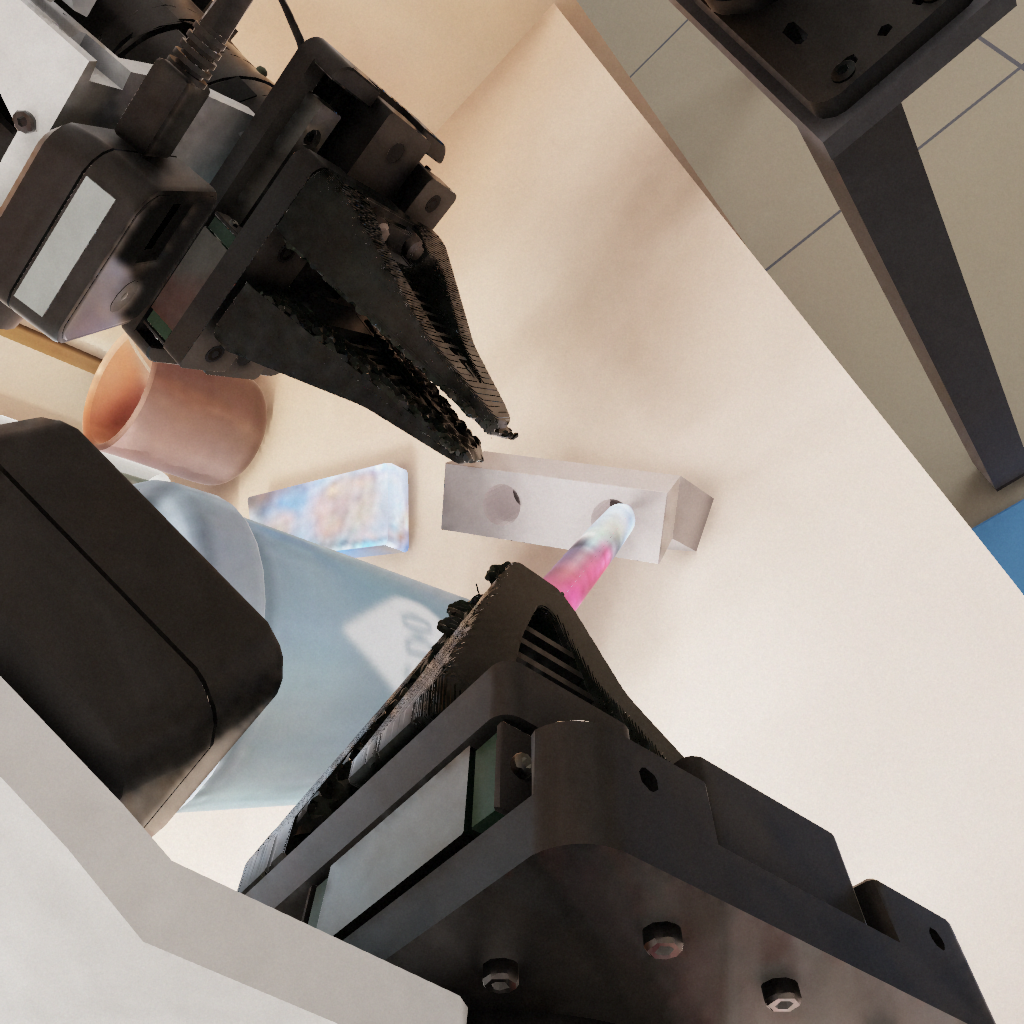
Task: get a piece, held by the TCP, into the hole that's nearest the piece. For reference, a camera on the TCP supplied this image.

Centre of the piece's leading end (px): [627, 510]
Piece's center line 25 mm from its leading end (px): [609, 532]
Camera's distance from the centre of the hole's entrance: 26.7 cm
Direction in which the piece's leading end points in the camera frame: [0.36, -0.28, 0.89]
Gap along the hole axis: 4.0 mm
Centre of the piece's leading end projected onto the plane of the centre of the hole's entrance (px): [629, 508]
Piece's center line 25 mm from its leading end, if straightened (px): [614, 524]
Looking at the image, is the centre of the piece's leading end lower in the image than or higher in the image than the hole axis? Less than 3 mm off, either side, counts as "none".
Higher
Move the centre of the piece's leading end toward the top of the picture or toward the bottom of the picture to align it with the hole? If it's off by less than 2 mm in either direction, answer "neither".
Down
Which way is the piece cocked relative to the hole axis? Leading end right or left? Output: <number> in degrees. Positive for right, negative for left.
3
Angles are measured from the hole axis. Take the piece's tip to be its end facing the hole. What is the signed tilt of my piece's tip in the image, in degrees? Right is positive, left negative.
3°
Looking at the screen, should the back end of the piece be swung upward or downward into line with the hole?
upward
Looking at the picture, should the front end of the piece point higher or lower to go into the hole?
lower
